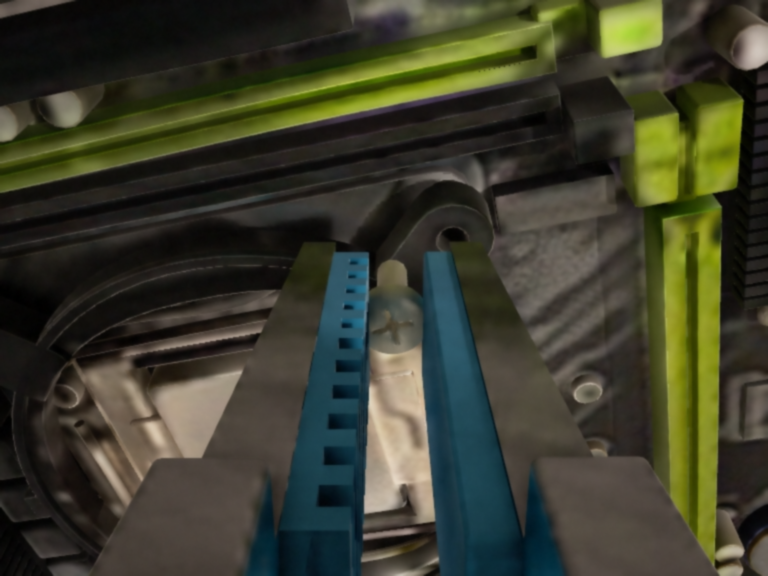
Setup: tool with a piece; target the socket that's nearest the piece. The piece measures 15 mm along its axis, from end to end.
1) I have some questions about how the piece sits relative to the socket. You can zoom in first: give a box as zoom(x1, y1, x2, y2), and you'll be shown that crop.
zoom(280, 150, 500, 370)
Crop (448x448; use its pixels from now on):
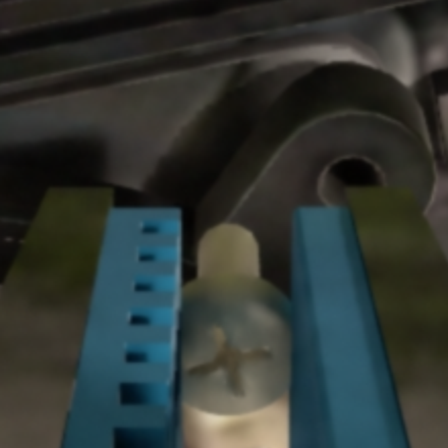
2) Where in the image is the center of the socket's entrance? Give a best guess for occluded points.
(351, 185)
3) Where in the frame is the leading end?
(228, 248)
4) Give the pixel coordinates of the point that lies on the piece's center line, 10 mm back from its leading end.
(228, 318)
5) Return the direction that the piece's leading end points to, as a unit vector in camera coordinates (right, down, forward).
[0.01, -0.44, 0.90]
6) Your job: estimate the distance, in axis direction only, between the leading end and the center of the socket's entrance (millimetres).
7.9 mm
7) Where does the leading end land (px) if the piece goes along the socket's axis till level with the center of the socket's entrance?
(227, 186)
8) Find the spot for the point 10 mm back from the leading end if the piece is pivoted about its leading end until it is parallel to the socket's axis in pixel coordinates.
(229, 339)
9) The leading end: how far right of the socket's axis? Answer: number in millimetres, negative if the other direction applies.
-8.6
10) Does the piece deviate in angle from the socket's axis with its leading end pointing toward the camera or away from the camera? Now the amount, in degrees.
away, 8.3 deg
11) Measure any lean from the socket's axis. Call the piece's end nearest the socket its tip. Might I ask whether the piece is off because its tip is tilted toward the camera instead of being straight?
No
